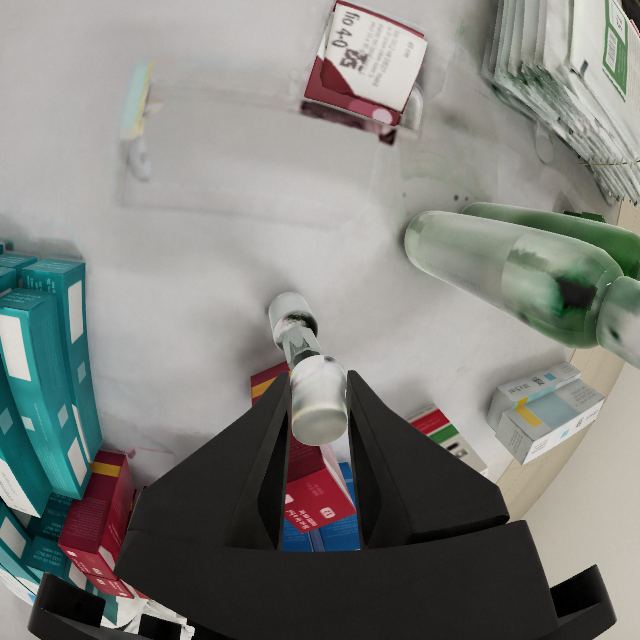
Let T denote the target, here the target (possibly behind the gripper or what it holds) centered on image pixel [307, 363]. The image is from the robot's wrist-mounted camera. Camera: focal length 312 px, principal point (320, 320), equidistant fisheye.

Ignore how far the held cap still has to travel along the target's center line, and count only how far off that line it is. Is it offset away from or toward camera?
Toward
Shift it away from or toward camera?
Away
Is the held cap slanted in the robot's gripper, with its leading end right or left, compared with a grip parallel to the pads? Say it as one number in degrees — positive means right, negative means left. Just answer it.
-1
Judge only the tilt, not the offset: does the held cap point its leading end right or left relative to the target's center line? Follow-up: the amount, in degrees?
Right, 11°
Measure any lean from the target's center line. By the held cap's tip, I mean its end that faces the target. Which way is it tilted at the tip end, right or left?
right
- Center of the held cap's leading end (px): (317, 376)
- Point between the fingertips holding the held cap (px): (318, 383)
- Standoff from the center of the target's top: 16.8 mm
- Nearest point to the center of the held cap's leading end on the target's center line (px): (315, 384)
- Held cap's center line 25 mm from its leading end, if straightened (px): (333, 416)
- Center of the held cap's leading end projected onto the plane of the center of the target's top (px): (309, 356)
